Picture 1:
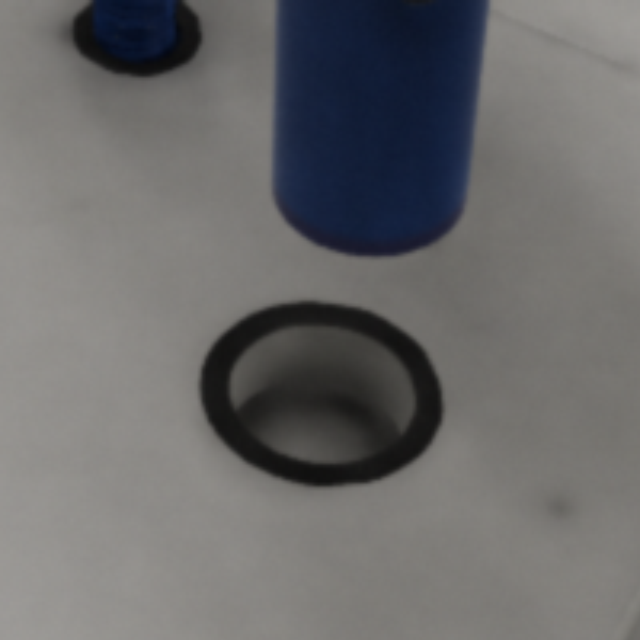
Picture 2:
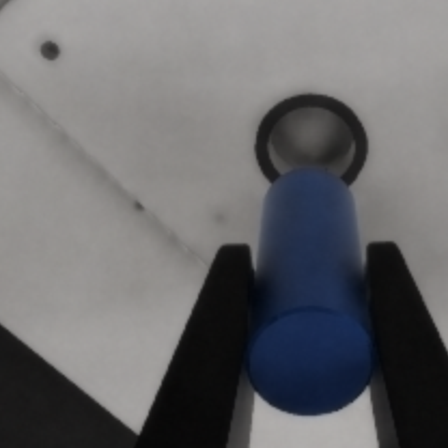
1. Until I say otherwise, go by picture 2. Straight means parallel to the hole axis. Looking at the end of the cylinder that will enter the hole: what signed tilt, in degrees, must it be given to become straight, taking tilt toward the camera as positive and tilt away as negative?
3.4°
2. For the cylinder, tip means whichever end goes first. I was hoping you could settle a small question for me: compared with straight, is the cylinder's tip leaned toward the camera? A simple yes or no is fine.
No
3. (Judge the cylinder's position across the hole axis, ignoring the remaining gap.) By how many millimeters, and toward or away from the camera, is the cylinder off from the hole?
2 mm away from the camera.
